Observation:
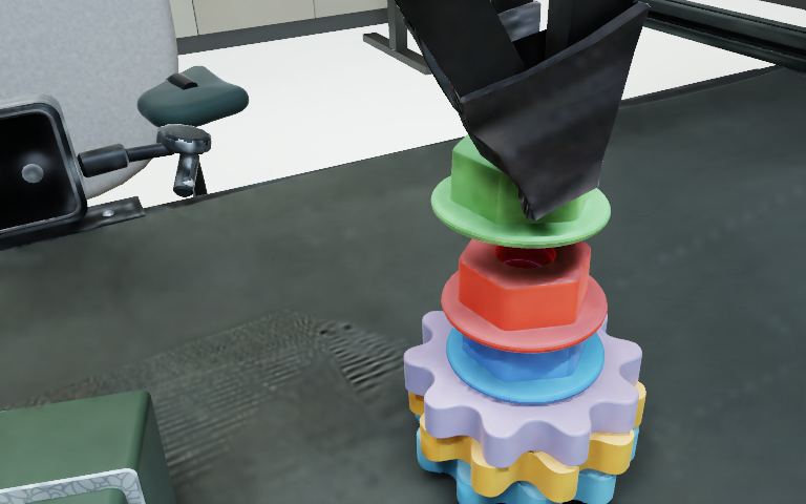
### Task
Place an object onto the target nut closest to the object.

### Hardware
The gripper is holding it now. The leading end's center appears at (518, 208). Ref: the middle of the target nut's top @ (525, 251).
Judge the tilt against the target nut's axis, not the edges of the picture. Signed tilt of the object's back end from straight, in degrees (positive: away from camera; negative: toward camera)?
+2.2°
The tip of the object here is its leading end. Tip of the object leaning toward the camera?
Yes
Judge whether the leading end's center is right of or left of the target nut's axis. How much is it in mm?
1.8 mm left
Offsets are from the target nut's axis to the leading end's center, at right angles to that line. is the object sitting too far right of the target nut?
no
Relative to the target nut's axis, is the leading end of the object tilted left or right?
left
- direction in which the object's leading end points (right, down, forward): [0.00, 0.87, 0.49]
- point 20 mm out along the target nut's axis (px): (531, 160)
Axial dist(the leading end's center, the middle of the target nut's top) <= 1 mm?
no
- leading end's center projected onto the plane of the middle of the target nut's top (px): (516, 251)
